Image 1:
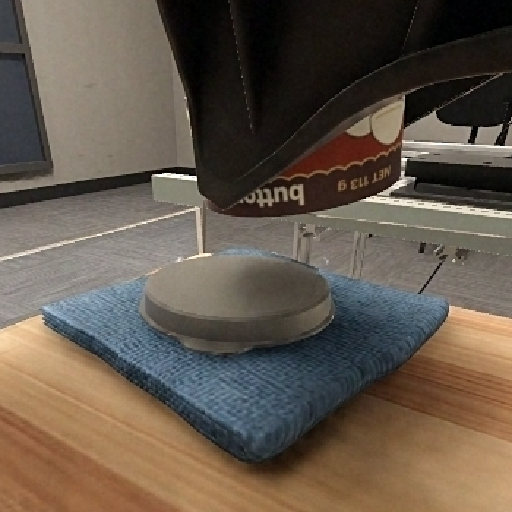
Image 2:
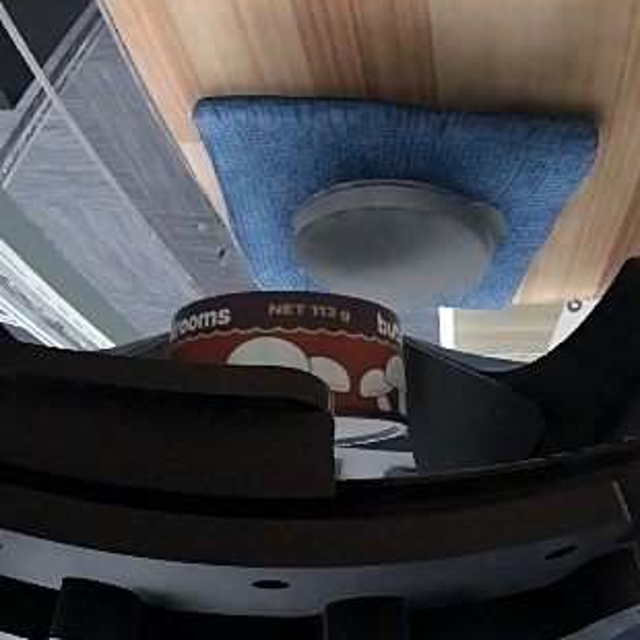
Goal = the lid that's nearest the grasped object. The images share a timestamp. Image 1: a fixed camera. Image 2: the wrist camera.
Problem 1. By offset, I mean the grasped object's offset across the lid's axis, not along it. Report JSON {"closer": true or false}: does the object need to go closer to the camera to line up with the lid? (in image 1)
{"closer": true}

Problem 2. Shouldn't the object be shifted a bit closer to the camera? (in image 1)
Yes

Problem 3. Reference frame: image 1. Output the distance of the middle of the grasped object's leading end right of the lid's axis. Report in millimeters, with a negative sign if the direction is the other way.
19.2

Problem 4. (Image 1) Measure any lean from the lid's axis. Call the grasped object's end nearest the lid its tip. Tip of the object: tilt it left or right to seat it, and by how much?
Left by 9°

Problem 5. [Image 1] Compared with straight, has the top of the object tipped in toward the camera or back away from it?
It has tipped 6 degrees in toward the camera.

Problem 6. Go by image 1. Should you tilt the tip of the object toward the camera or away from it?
toward

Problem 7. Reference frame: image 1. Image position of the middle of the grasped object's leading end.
(298, 183)

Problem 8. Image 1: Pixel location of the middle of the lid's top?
(237, 280)

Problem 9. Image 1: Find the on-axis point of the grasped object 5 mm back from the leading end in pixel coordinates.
(297, 167)

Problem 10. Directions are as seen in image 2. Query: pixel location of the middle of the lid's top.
(390, 264)

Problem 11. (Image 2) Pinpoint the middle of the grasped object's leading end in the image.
(286, 332)

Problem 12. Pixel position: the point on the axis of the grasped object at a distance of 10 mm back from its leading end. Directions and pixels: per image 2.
(285, 365)

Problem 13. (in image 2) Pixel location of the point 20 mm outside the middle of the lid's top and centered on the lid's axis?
(384, 322)

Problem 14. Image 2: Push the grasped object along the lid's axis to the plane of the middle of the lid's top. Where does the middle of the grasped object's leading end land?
(303, 251)

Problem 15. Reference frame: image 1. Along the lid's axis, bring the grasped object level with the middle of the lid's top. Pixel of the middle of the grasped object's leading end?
(292, 264)
